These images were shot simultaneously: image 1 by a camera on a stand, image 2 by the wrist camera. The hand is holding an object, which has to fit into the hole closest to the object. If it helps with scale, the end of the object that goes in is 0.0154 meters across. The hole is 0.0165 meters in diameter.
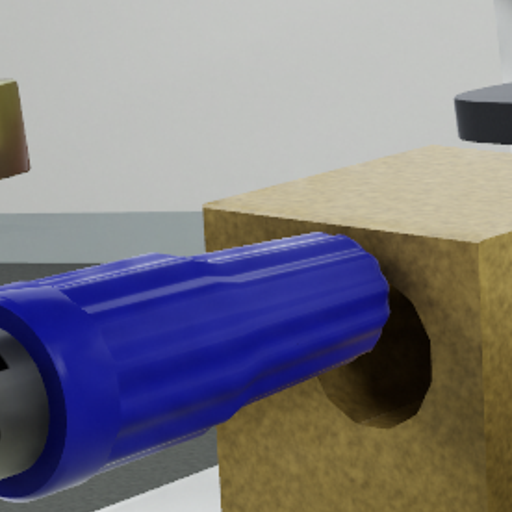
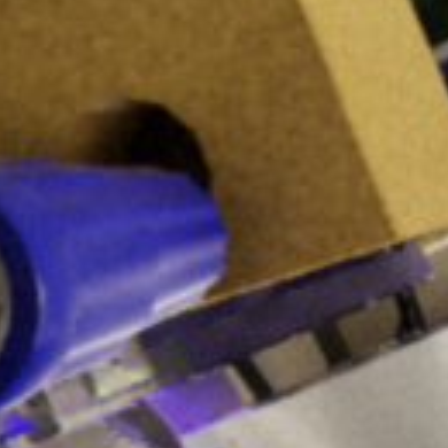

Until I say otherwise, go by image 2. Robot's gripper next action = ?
Shift the object 6 mm toward the top of the picture and 3 mm away from the viewer. Then guide it straight in.
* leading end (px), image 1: (346, 293)
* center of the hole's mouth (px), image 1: (369, 351)
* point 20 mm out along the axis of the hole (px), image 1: (241, 394)
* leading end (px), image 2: (165, 236)
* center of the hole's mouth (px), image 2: (128, 182)
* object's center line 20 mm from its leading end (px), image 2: (83, 256)
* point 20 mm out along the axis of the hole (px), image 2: (45, 194)
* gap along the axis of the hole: 1 mm
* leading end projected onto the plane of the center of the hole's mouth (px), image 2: (168, 235)
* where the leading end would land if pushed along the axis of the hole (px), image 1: (352, 291)
